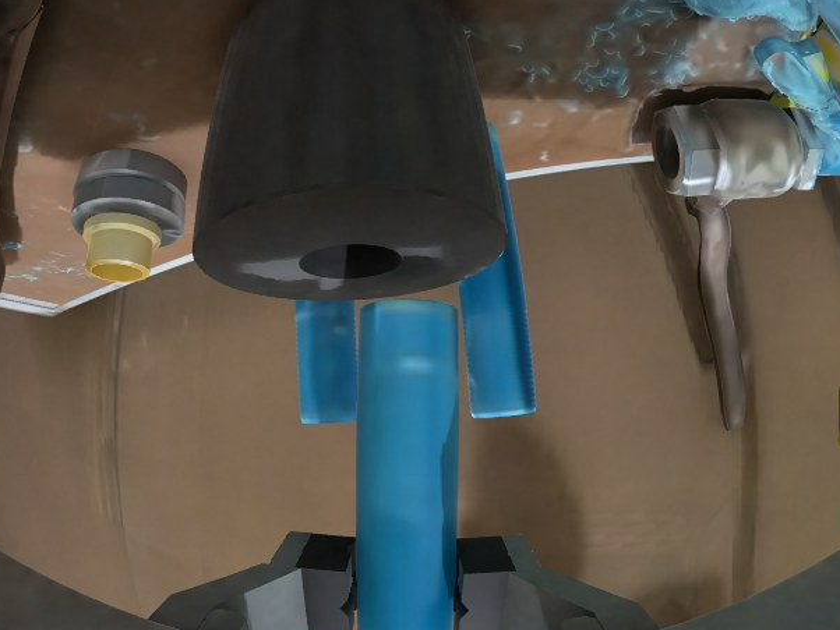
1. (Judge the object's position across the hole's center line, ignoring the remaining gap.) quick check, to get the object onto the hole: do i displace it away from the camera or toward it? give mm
toward the camera, 3 mm
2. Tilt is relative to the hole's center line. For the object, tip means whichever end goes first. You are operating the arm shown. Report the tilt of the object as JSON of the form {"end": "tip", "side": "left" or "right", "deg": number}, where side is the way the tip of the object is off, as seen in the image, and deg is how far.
{"end": "tip", "side": "right", "deg": 4.9}
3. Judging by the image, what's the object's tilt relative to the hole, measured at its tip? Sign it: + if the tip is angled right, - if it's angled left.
4.9°
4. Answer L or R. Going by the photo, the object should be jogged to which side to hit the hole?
L
